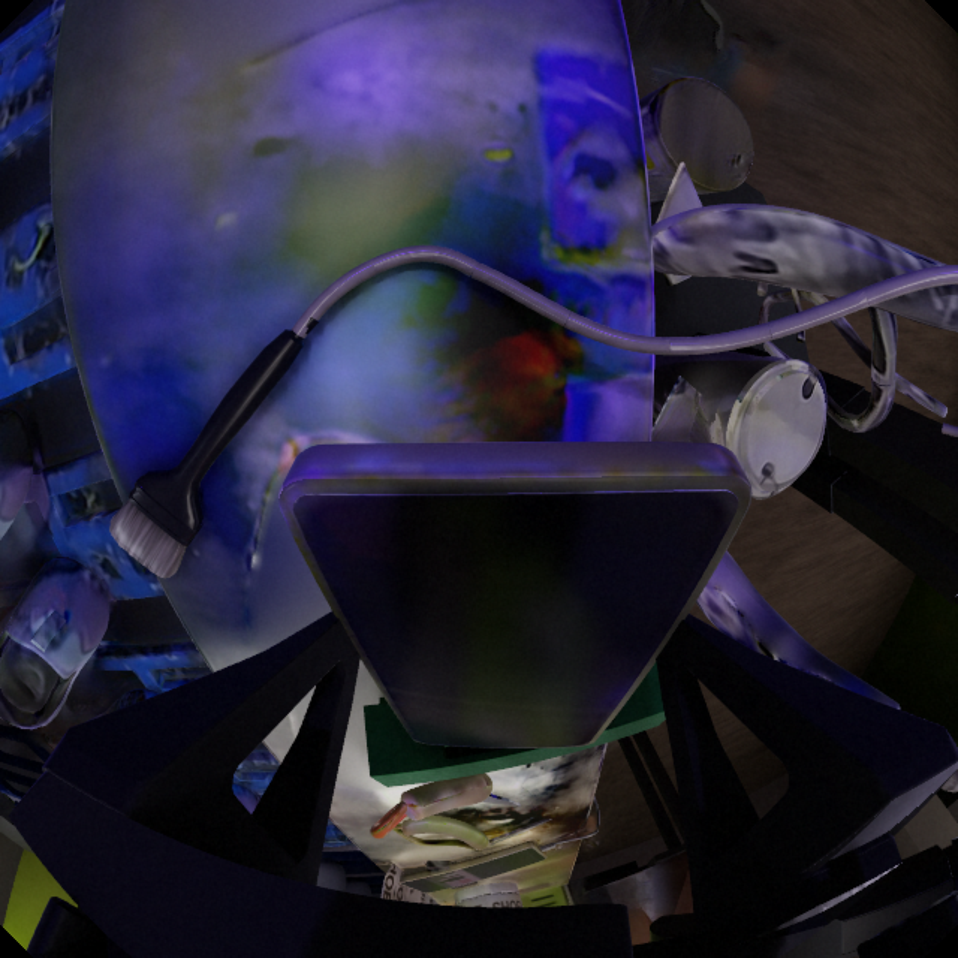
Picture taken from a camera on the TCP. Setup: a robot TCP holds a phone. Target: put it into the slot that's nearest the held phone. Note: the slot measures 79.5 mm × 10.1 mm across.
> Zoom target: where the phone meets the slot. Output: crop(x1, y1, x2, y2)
crop(270, 320, 730, 780)
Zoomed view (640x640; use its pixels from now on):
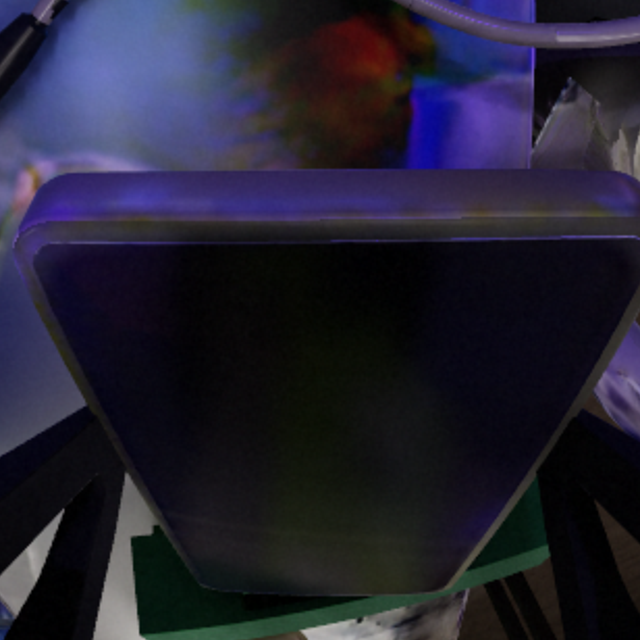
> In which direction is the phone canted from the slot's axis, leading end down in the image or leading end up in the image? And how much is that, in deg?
Down, 1°
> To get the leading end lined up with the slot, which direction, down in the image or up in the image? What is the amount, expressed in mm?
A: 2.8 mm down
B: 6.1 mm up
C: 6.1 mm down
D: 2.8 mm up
D
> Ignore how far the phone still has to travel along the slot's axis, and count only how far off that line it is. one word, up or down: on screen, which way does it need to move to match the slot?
up
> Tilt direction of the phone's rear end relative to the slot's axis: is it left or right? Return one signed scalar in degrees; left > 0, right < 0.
-1
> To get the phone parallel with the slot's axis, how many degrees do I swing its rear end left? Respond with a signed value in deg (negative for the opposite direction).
1
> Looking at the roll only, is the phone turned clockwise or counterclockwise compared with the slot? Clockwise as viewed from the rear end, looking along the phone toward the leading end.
Clockwise
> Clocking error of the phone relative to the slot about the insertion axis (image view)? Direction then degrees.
CW 14 deg
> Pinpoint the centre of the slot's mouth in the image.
(362, 573)
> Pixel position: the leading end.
(324, 583)
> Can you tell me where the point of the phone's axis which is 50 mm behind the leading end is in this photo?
(328, 536)
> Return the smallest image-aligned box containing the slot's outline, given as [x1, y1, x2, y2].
[237, 529, 482, 612]
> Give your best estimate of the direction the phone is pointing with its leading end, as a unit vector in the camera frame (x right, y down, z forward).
[0.03, 0.73, 0.68]
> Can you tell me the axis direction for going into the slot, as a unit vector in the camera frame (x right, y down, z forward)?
[0.04, 0.73, 0.69]
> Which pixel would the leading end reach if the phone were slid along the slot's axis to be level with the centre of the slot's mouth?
(324, 583)
